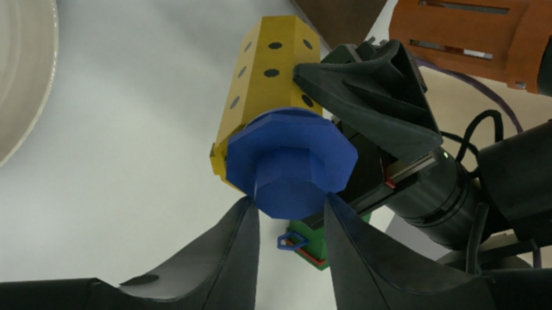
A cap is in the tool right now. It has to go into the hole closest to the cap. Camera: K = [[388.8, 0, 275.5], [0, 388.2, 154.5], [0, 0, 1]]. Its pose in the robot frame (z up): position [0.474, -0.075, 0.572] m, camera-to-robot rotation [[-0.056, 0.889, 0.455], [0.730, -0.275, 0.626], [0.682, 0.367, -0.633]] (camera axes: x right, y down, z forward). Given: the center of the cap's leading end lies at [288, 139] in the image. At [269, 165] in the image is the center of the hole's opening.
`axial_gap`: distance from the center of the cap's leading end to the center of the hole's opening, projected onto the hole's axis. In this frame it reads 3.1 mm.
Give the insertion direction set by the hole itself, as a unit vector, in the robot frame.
[-0.28, 0.69, -0.67]

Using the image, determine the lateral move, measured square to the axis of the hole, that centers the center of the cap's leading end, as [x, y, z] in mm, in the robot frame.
[17.5, -1.3, -8.7]

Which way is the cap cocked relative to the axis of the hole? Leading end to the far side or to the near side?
near side

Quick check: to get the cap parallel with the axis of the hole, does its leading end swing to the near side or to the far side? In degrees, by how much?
5° to the far side

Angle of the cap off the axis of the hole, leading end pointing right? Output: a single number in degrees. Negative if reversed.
-4

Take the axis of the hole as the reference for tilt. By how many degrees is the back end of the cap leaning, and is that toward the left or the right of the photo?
4°, toward the right.

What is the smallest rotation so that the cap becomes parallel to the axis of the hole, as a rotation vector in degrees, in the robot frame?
[3, -3, -4]

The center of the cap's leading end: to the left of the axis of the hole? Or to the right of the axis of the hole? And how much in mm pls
6.8 mm right

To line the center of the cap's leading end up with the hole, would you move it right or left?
left

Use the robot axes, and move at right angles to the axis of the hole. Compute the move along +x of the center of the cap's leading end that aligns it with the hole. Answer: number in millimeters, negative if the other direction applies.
17.5

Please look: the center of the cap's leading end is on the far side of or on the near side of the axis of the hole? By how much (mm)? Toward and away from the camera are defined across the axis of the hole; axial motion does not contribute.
18.3 mm to the near side

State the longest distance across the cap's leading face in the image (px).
92

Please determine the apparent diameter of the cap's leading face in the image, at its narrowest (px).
64

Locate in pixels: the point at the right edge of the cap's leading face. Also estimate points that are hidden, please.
[334, 141]

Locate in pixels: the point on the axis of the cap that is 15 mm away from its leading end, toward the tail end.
[289, 169]

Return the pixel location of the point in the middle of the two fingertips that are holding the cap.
[288, 185]

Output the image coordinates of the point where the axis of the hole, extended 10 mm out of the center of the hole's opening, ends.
[268, 183]

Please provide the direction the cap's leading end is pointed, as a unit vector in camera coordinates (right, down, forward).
[0.00, -0.75, 0.67]

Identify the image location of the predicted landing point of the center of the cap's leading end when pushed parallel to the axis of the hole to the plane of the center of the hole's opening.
[289, 134]

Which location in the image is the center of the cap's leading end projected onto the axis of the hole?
[269, 170]

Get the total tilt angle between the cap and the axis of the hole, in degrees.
6
